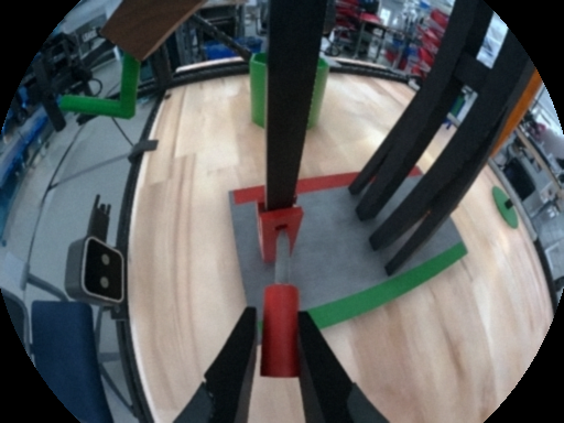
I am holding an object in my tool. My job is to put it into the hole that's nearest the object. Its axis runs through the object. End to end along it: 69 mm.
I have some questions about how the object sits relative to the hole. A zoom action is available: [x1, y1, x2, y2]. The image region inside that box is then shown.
[240, 180, 360, 300]
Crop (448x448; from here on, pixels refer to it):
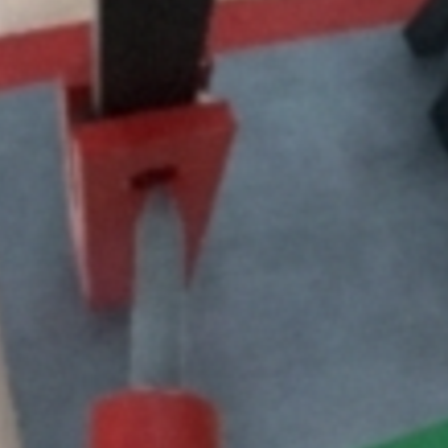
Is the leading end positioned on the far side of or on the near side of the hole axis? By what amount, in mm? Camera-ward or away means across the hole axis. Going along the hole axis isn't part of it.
5 mm to the near side
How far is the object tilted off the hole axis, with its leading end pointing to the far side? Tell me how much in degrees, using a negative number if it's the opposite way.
+16
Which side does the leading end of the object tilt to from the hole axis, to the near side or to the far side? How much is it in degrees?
16° to the far side
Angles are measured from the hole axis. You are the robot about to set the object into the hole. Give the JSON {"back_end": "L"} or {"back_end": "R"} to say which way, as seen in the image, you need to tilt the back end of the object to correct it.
{"back_end": "R"}
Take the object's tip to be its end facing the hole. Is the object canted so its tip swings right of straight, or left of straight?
Right
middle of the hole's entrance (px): [155, 182]
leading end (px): [160, 190]
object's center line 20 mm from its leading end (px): [158, 316]
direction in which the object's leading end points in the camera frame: [0.02, -0.70, 0.71]
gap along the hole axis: 4 mm
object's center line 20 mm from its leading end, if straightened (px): [200, 326]
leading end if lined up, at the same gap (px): [161, 206]
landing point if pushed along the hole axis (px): [153, 165]
